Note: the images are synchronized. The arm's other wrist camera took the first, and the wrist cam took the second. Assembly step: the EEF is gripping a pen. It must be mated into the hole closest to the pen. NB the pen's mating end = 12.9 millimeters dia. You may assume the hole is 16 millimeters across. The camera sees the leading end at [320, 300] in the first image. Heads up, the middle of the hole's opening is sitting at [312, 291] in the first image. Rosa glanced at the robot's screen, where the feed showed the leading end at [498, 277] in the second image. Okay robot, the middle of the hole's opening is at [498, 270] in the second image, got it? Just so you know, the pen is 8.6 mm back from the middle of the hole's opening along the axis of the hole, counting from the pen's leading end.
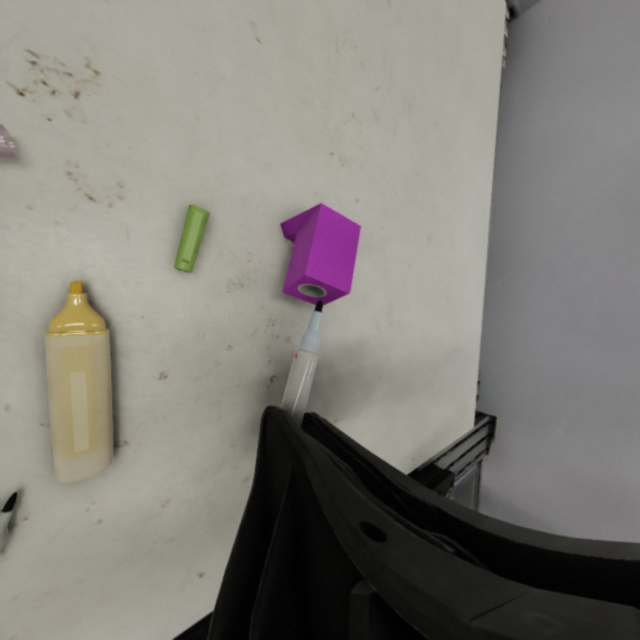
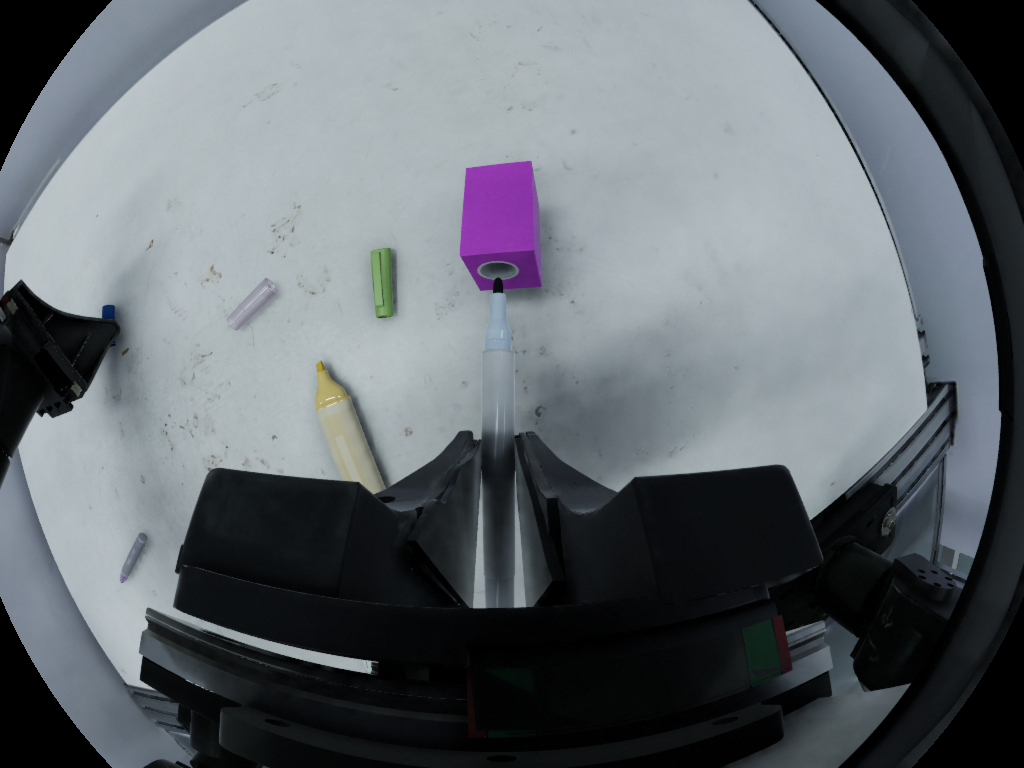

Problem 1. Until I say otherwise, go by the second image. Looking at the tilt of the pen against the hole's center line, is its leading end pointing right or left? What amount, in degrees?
1° left

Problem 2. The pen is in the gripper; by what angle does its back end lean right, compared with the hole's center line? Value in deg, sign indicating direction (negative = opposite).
1

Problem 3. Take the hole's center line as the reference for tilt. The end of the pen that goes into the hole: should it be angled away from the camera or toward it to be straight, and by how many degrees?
Away from the camera, 6°

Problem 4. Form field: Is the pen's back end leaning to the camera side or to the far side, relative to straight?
The back end leans 6° to the far side.

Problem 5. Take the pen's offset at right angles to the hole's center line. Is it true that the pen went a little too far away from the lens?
No

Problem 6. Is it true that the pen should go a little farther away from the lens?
Yes

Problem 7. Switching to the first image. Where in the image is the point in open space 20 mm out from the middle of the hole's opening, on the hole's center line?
[305, 320]

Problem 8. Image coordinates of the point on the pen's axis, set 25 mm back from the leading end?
[310, 341]

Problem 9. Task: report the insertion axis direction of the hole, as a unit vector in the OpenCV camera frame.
[0.18, -0.94, 0.30]

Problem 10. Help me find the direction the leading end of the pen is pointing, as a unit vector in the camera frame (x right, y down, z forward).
[0.24, -0.95, 0.21]

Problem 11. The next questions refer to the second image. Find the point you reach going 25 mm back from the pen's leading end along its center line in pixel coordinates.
[498, 336]

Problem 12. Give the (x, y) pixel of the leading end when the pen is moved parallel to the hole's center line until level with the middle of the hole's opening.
[498, 259]

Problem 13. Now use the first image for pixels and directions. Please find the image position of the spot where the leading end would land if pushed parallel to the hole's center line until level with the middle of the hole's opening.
[323, 287]

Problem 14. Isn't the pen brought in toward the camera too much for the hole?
Yes
